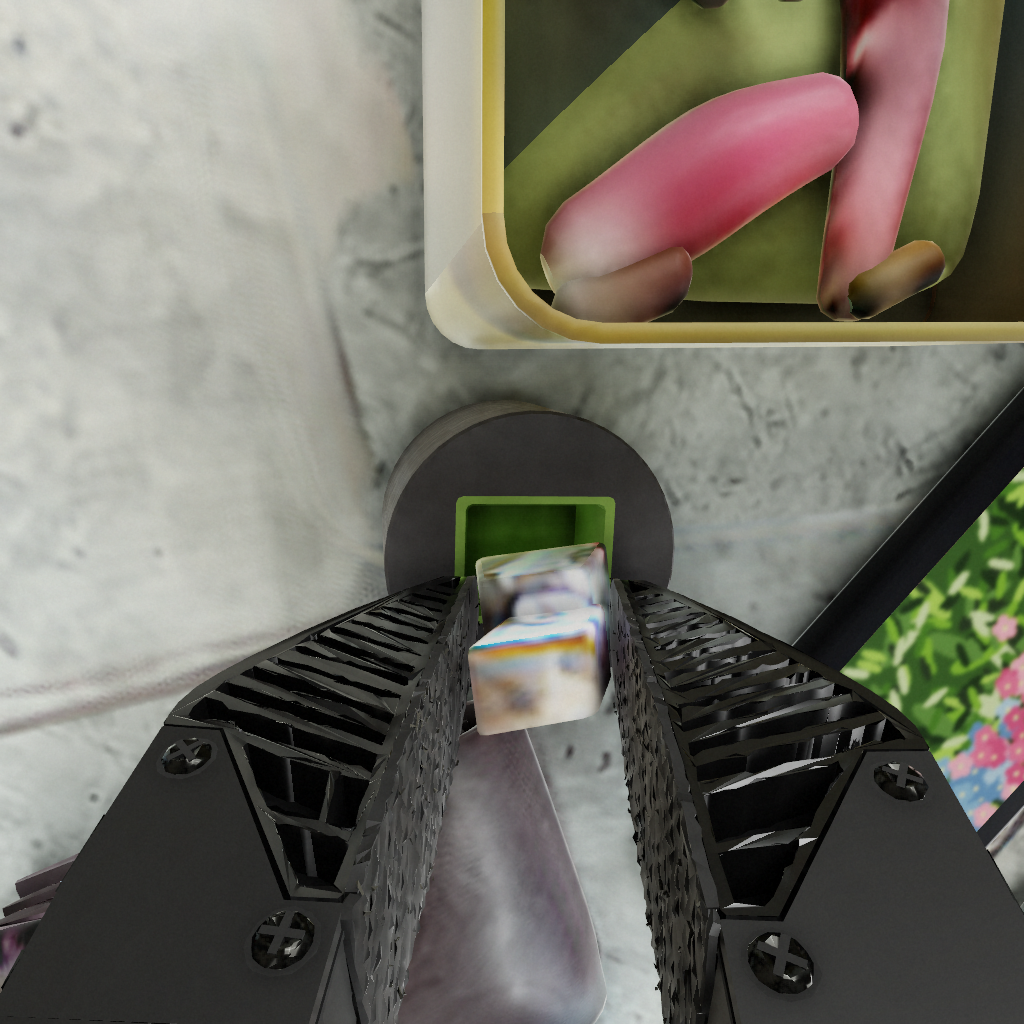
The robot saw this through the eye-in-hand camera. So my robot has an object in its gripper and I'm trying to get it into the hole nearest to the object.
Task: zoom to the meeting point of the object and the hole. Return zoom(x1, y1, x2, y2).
zoom(340, 440, 640, 740)
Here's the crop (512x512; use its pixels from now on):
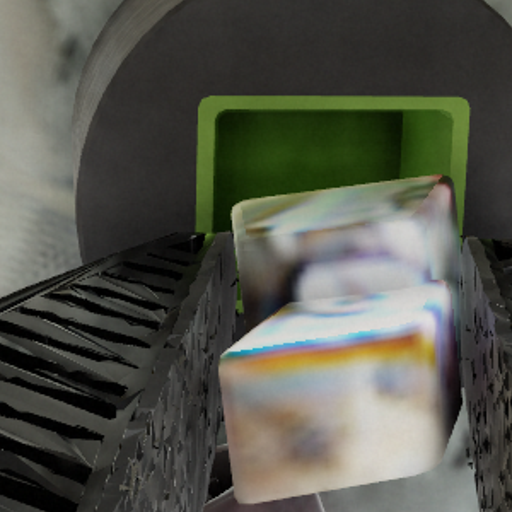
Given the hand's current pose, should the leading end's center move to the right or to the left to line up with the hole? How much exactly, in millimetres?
Left, 1 mm
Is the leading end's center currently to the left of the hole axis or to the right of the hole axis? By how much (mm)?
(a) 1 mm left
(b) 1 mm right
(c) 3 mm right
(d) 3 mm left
b
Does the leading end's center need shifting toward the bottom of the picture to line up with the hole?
No
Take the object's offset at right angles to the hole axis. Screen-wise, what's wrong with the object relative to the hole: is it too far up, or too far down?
It's too far down on the screen.
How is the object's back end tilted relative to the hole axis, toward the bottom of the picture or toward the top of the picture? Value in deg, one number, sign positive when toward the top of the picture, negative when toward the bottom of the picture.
5
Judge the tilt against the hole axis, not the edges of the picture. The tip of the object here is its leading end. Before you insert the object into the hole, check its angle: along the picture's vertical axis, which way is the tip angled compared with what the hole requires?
Down
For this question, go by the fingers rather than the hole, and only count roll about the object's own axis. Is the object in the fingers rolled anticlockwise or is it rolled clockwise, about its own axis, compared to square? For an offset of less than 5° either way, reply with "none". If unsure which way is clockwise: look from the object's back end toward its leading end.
Anticlockwise
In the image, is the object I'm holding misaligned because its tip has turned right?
Yes
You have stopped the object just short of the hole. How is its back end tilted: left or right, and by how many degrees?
Left, 5°
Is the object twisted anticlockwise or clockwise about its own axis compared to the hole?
Anticlockwise
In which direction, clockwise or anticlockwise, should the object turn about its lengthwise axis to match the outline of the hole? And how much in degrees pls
Clockwise, 8°
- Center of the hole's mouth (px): (332, 205)
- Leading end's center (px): (350, 271)
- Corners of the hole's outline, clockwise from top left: (215, 109), (454, 109), (443, 295), (210, 300)
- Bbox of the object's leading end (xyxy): [231, 171, 466, 371]
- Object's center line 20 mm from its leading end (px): (381, 324)
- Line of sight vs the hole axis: 19°
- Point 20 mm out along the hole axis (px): (378, 261)
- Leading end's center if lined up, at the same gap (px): (342, 217)
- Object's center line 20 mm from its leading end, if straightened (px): (400, 341)
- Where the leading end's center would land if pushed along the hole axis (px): (340, 257)
